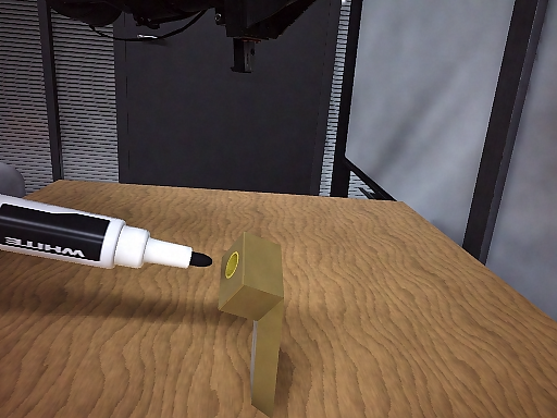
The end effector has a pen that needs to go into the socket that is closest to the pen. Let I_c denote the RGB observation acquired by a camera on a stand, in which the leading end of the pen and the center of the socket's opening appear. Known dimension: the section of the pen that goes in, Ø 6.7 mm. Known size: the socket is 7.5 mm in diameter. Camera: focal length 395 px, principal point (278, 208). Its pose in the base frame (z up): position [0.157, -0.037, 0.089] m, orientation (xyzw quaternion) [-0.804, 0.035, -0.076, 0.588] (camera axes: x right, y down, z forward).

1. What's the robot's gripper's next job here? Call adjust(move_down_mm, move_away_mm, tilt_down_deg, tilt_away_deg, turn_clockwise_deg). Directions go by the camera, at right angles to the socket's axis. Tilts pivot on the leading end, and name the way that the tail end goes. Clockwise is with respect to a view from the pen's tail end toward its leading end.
adjust(-1.2, 2.5, -8, -12, 0)

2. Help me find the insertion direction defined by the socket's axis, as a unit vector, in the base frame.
[0.91, 0.15, -0.39]

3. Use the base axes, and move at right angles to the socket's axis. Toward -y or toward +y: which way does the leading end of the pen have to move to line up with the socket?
+y

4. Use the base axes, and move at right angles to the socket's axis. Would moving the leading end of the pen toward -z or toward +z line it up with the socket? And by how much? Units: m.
+z, 0.0002 m

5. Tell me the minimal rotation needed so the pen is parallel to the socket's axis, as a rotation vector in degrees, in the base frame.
[1, 12, 8]

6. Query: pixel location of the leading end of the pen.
(212, 262)

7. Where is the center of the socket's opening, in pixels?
(231, 264)

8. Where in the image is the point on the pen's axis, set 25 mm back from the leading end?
(128, 246)

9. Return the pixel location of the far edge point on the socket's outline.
(228, 263)

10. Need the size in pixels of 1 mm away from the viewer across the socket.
1.1

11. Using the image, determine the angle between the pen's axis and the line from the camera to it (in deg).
84 deg

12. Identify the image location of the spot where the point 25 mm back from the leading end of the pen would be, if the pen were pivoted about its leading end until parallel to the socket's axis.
(132, 235)

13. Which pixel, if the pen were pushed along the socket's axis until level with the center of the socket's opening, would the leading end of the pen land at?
(233, 269)
